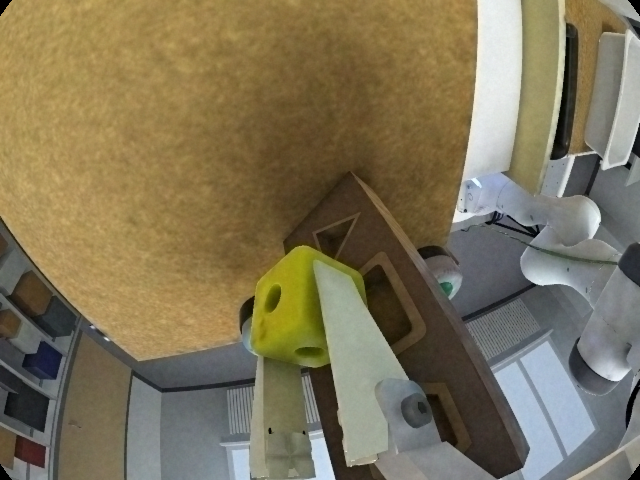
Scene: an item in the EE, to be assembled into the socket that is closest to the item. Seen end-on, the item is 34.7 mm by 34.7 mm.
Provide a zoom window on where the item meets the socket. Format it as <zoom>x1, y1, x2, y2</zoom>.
<zoom>230, 160, 500, 430</zoom>
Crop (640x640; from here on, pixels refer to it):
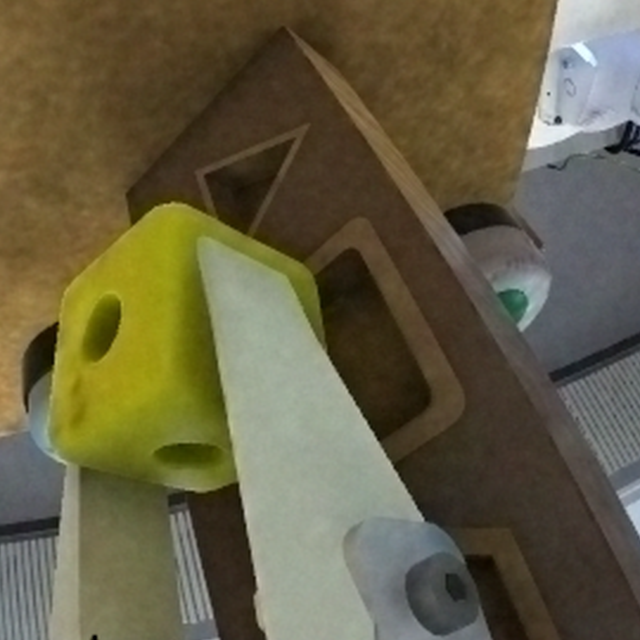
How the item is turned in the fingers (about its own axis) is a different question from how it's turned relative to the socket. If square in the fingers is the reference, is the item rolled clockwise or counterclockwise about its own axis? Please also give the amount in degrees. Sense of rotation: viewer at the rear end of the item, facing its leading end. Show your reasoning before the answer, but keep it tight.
Across its leading end, its midline runs from (256, 309) to (269, 473)
Square in the fingers, that would run from (245, 317) to (282, 466)
So it's rolled about 11° clockwise
Answer: Clockwise, 11°
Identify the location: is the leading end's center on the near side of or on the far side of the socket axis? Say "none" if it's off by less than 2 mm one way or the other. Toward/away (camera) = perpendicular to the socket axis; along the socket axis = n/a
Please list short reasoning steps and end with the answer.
Leading end at (262, 386), socket at (315, 374)
Gap along the axis ≈ 8.3 mm
Pushed straight in, it lands at (291, 394)
Its miss has a component of 15.9 px to the far side
Scale that way ≈ 3.9 px/mm
Offset = 15.9 / 3.9 = 4.1 mm
Answer: Far side
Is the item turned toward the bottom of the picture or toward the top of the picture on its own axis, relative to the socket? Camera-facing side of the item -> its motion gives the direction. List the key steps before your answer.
Across its leading end, its midline runs from (256, 309) to (269, 473)
Matched to the socket, that would run from (244, 318) to (284, 465)
So it's rolled about 12° toward the bottom of the picture
Answer: Down
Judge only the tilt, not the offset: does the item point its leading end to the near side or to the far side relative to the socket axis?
Near side
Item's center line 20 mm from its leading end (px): (175, 356)
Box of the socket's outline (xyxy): [224, 241, 437, 509]
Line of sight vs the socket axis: 41°
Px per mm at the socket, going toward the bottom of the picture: 5.3
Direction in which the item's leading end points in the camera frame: [0.77, 0.42, 0.48]
